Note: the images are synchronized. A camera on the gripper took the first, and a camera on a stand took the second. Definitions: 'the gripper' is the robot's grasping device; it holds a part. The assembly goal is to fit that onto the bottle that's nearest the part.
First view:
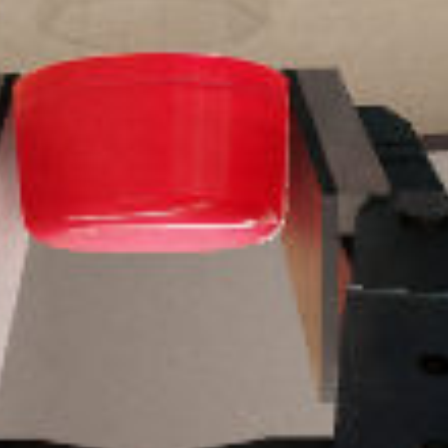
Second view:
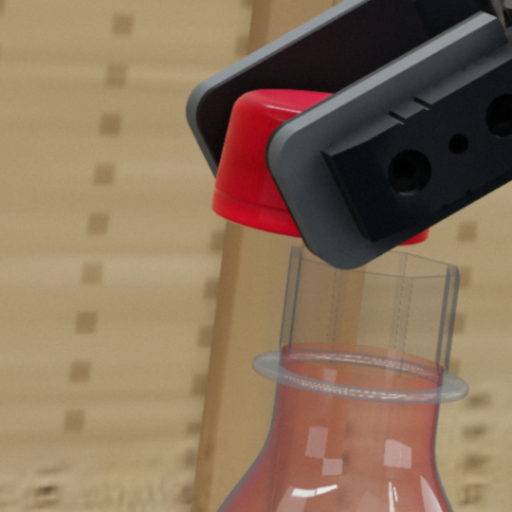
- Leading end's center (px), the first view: [150, 84]
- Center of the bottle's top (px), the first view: [152, 25]
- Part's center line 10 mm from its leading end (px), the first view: [152, 170]
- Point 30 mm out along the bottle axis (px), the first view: [154, 305]
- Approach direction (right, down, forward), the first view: [0.01, -0.94, 0.34]
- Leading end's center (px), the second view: [319, 224]
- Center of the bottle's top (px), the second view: [374, 261]
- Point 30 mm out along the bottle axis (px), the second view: [400, 58]
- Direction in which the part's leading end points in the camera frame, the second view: [-0.13, 0.98, 0.16]
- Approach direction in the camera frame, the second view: [-0.11, 0.98, 0.15]
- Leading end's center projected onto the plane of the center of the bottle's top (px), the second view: [315, 256]
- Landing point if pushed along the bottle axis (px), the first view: [150, 45]

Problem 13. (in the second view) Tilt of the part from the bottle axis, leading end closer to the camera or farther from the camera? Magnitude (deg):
1° farther

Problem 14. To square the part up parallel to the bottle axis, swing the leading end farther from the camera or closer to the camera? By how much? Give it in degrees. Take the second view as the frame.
1° closer

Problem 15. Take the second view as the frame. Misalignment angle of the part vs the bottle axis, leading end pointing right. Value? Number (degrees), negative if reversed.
-1

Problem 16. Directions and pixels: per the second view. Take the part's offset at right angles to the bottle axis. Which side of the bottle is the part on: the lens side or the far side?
the lens side

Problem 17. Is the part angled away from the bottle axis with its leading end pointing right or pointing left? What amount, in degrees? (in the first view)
1° left

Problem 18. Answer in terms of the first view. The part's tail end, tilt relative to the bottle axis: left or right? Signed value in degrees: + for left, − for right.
-1
